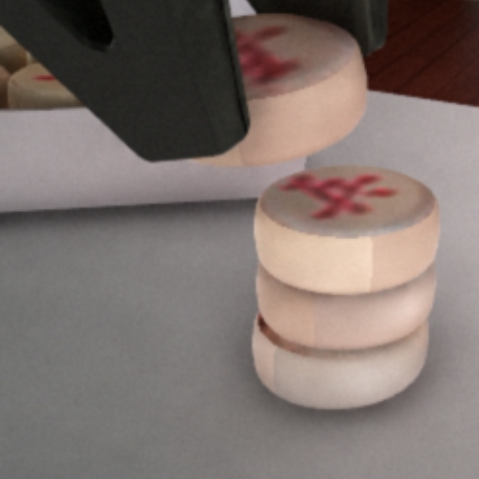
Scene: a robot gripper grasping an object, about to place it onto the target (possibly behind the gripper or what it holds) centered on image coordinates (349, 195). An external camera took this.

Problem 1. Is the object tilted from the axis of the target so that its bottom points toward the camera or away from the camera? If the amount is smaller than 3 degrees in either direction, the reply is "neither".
Away
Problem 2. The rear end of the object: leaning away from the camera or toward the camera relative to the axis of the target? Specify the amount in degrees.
Toward, 8 degrees
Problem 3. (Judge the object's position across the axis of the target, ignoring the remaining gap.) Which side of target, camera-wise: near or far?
Near.
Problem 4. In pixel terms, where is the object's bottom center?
(265, 120)
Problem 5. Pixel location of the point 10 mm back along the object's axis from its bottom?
(251, 50)
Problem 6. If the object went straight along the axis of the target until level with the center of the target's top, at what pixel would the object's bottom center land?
(267, 224)
